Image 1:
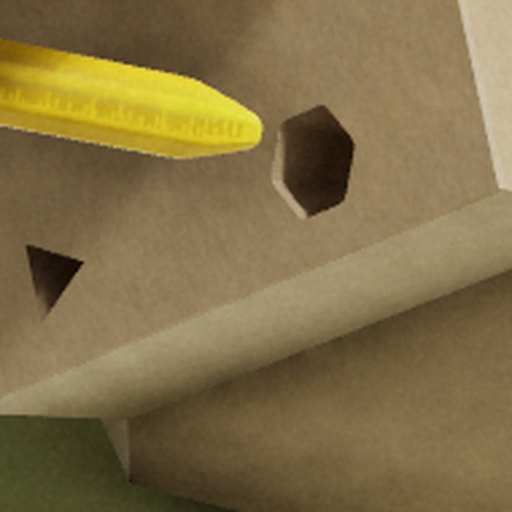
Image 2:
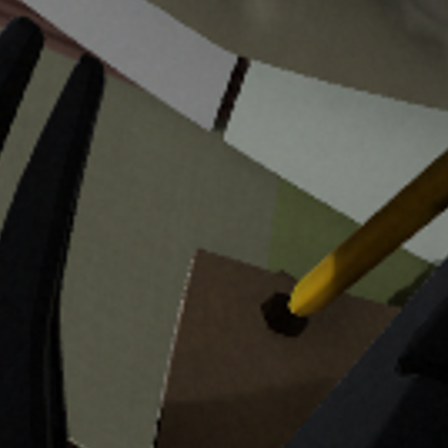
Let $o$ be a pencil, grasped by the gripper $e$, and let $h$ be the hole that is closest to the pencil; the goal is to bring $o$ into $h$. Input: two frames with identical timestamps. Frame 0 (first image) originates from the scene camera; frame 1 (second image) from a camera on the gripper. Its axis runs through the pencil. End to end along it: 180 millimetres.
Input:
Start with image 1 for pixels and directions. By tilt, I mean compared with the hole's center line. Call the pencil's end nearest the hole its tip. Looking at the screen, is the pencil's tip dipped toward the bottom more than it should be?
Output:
Yes
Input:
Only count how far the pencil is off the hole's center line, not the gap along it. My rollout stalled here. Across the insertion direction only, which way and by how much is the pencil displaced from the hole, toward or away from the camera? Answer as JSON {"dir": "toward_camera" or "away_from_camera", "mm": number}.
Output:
{"dir": "away_from_camera", "mm": 2}
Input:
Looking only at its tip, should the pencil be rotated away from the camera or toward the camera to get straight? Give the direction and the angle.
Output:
Away from the camera, 14°
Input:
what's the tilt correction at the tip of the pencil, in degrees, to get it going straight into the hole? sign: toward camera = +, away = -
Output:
-14°
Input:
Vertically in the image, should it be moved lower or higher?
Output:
Lower
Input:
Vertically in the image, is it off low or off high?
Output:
High
